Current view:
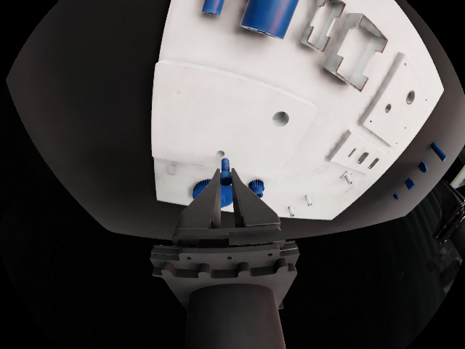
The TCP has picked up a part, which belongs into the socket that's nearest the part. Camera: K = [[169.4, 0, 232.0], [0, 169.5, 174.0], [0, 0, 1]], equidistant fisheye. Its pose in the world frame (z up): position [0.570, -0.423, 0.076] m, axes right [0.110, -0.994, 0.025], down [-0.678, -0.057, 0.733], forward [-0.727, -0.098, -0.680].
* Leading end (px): [225, 160]
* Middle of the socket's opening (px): [220, 153]
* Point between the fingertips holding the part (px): [226, 173]
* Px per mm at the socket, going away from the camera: 0.7
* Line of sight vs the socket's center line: 40.2°
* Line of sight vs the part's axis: 41.9°
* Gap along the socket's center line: 9.2 mm
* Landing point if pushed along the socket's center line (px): [225, 155]
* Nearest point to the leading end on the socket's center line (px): [220, 159]
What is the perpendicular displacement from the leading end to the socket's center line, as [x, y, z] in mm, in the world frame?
[1.1, 5.4, 0.0]
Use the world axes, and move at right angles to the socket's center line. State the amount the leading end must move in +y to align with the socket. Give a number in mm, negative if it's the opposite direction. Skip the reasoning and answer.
5.4
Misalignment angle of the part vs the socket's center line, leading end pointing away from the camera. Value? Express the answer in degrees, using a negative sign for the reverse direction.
0.7
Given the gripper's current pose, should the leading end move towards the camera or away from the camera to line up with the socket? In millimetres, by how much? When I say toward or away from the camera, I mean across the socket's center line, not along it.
Towards, 1.4 mm
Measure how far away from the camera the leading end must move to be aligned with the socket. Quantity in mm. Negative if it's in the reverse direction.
-1.4
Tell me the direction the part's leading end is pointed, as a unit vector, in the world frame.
[-0.01, 0.03, -1.00]
